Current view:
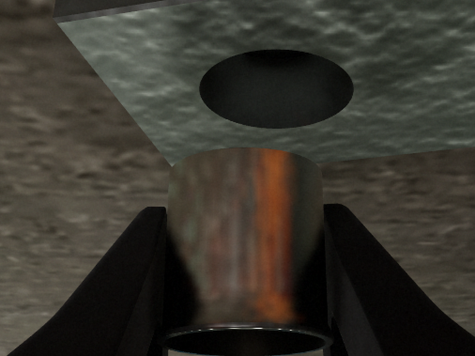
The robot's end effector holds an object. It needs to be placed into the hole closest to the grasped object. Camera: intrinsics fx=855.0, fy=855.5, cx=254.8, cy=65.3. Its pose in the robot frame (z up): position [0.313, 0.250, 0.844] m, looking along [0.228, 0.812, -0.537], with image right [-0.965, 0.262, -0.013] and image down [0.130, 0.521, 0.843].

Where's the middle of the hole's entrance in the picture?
(276, 92)
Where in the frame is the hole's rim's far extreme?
(274, 128)
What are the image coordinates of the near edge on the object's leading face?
(244, 146)
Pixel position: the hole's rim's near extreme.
(277, 49)
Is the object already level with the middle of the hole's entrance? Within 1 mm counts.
No
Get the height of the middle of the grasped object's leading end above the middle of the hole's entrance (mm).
13.8
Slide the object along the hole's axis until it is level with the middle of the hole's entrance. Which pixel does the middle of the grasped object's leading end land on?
(247, 80)
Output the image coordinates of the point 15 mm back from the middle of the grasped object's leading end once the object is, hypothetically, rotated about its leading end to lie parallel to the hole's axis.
(243, 292)
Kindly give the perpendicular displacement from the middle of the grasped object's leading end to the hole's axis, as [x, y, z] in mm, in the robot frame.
[-3.0, 3.8, 0.0]
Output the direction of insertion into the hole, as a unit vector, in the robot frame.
[0.00, 0.00, -1.00]
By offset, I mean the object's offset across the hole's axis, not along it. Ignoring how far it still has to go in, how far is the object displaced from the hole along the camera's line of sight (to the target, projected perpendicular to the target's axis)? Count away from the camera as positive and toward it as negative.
-2.8 mm
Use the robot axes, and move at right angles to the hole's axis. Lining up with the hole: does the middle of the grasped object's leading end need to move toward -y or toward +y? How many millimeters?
3.8 mm +y
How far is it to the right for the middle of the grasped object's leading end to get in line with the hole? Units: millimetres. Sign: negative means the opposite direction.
+3.9
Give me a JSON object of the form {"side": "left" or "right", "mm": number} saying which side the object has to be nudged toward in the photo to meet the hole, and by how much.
{"side": "right", "mm": 3.9}
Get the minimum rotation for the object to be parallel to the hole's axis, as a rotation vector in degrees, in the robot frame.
[6, -1, 0]
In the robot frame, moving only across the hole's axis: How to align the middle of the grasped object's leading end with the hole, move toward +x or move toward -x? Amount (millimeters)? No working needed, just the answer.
3.0 mm -x
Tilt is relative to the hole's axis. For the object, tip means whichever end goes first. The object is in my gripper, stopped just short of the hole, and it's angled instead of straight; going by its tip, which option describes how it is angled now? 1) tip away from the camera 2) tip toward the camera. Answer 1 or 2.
2
